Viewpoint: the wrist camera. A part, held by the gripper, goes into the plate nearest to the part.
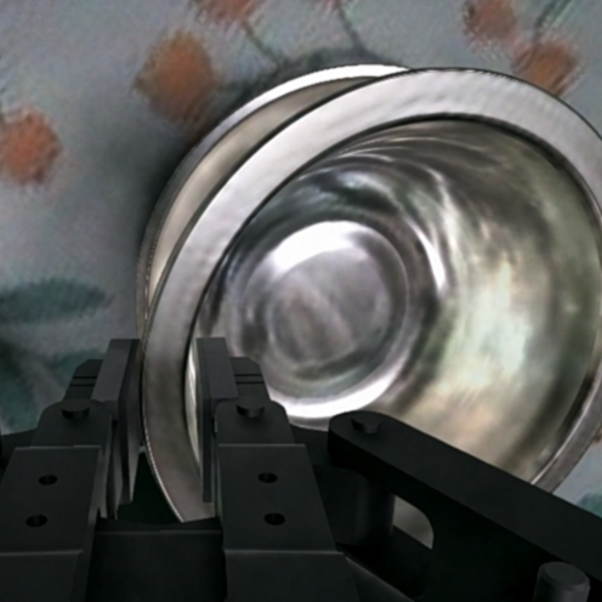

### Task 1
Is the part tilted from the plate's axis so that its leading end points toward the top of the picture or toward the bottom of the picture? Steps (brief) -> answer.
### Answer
Leading end at [324, 311]
30 mm back along its center line: [377, 345]
If it were straight, that would be at [363, 340]
The difference has a component of 6.7 px toward the bottom of the picture
At about 3.72 px/mm, that's 6.7 / 3.72 = 1.8 mm
Its back end leans asin(1.8 / 30) = 3° that way, so its leading end points toward the top of the picture
Answer: up

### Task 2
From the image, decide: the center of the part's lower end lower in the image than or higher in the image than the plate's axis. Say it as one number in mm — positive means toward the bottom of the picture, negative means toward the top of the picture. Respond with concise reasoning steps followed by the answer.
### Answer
Leading end at [324, 311], plate at [353, 299]
Gap along the axis ≈ 11.3 mm
Pushed straight in, it lands at [311, 303]
Its miss has a component of 2.6 px toward the bottom of the picture
Scale that way ≈ 3.1 px/mm
Offset = 2.6 / 3.1 = 0.8 mm
Answer: 0.8

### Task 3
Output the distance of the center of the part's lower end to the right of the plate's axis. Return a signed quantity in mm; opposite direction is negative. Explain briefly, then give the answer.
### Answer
Leading end at [324, 311], plate at [353, 299]
Gap along the axis ≈ 11.3 mm
Pushed straight in, it lands at [311, 303]
Its miss has a component of 41.4 px left
Scale that way ≈ 3.06 px/mm
Offset = 41.4 / 3.06 = 13.5 mm
Answer: -13.5

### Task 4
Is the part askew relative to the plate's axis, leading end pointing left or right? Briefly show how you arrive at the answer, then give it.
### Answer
Leading end at [324, 311]
30 mm back along its center line: [377, 345]
If it were straight, that would be at [363, 340]
The difference has a component of 14.9 px right
At about 3.71 px/mm, that's 14.9 / 3.71 = 4.0 mm
Its back end leans asin(4.0 / 30) = 8° that way, so its leading end points left
Answer: left

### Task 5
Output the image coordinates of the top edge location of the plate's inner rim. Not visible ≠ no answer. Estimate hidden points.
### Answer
[372, 77]

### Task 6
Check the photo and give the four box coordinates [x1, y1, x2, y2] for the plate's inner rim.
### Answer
[149, 80, 548, 485]

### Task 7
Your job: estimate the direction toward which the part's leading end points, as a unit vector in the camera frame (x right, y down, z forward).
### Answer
[-0.25, -0.34, 0.91]
